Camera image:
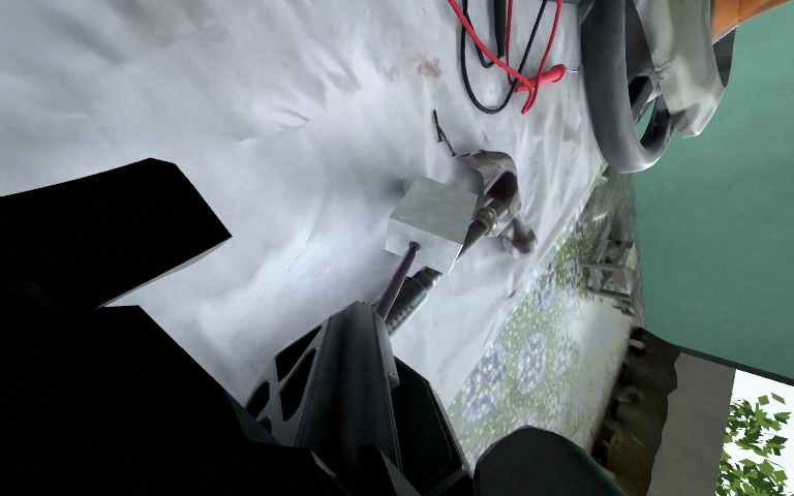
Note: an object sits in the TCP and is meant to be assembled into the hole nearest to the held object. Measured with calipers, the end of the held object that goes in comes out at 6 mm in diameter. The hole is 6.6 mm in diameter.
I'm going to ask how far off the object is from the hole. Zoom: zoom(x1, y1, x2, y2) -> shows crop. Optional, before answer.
zoom(330, 200, 440, 310)
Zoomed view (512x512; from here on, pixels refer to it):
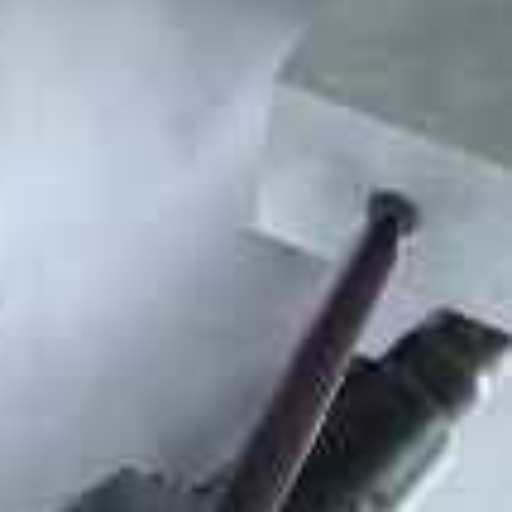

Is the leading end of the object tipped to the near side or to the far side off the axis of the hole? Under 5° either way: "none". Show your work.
If it were straight, the object would be seen about 47° from end-on
It's seen about 50° from end-on
Its tail end leans 50 - 47 = 3° to the far side, so its leading end points to the near side
Answer: none
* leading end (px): (387, 220)
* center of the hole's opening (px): (392, 213)
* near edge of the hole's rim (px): (401, 194)
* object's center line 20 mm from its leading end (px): (318, 358)
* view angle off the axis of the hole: 46°
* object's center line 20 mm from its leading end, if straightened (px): (320, 351)
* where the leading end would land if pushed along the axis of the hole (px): (391, 214)
